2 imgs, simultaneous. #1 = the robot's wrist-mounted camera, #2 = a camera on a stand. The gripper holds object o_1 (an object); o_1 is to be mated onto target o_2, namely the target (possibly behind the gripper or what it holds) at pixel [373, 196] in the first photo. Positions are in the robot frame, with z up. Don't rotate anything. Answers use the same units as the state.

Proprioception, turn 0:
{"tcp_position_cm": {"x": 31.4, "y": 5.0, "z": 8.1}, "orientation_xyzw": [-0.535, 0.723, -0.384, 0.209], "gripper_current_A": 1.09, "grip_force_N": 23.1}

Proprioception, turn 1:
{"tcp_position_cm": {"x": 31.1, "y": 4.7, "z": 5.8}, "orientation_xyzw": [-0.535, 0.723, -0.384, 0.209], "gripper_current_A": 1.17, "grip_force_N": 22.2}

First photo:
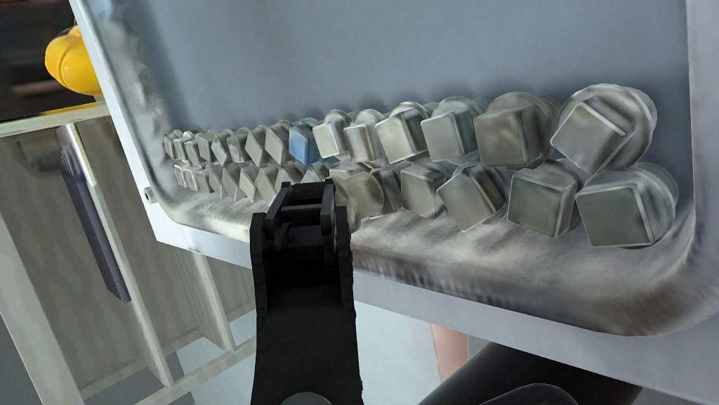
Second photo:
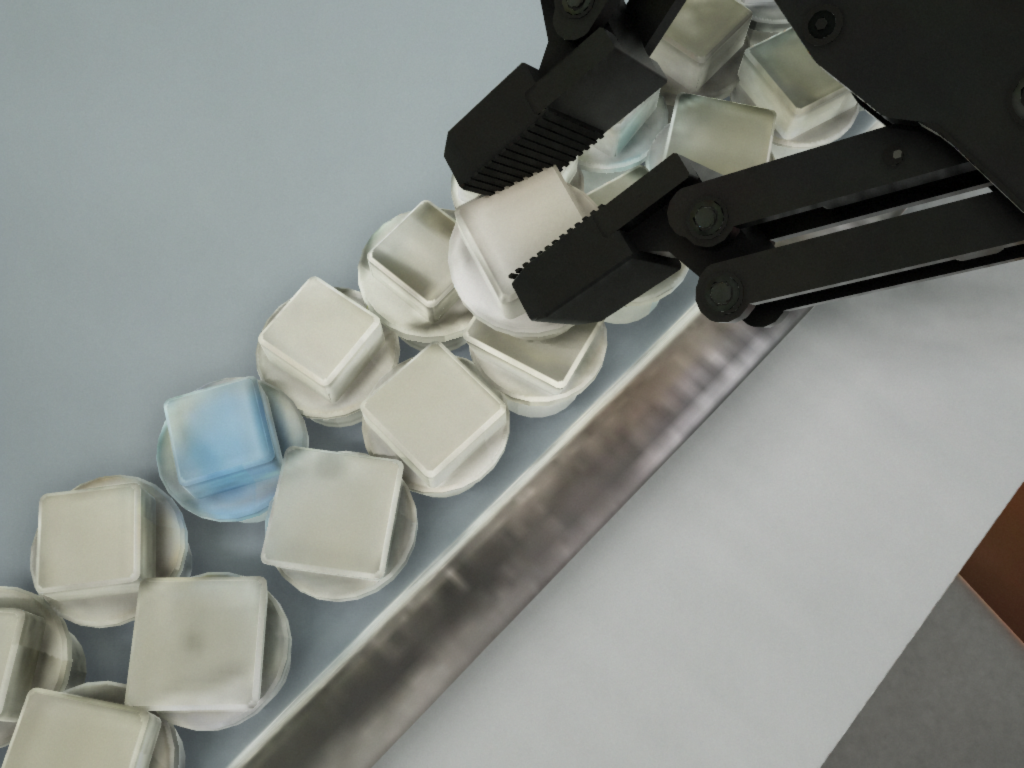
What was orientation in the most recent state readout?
[-0.535, 0.723, -0.384, 0.209]
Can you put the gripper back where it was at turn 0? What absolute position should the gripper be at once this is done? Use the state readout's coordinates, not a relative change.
{"x": 31.4, "y": 5.0, "z": 8.1}
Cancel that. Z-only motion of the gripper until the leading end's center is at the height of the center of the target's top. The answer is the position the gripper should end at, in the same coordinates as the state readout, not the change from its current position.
{"x": 31.1, "y": 4.7, "z": 5.6}
